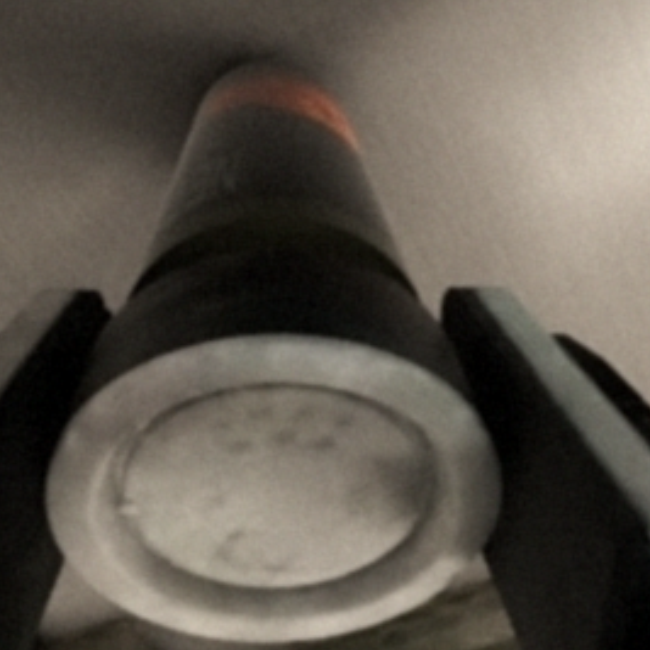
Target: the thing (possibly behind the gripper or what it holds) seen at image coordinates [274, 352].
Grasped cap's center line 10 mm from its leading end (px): x=274, y=489

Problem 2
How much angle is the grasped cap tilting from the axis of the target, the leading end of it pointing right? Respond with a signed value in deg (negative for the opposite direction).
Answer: -1
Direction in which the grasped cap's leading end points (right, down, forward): [-0.03, -0.44, 0.90]
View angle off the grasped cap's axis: 47 degrees

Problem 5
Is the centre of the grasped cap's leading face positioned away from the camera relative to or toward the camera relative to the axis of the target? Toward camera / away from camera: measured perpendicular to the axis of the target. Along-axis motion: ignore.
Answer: Toward

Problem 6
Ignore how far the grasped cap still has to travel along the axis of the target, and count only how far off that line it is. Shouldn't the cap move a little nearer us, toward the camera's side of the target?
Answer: No
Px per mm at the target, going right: 7.6
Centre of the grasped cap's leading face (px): x=273, y=405
